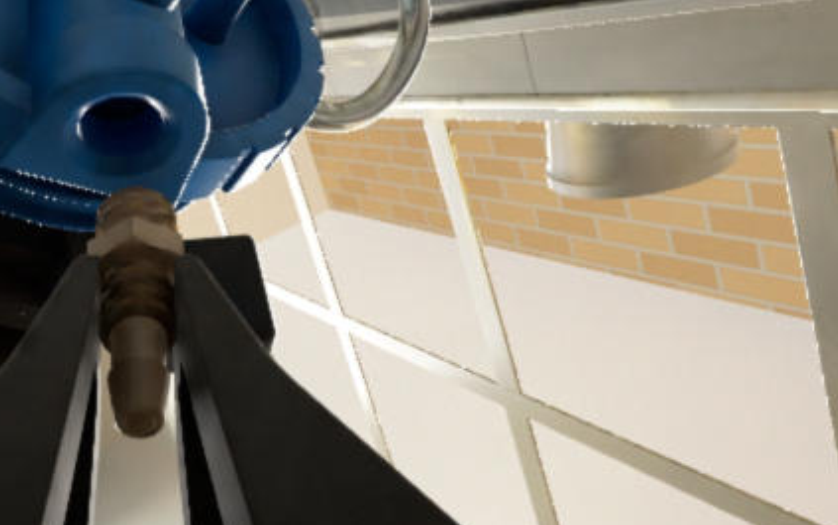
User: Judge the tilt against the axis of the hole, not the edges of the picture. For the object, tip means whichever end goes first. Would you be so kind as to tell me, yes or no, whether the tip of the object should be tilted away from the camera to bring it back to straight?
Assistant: No
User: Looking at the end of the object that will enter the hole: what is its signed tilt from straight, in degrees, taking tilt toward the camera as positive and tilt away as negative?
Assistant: -18°
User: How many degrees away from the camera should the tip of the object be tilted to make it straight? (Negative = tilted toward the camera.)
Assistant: -18°
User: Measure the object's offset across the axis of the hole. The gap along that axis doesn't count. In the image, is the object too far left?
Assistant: No
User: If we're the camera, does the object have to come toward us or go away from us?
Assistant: toward us
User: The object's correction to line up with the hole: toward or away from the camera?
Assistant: Toward
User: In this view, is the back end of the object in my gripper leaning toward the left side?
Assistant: Yes
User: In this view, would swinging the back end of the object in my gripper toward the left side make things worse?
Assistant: Yes
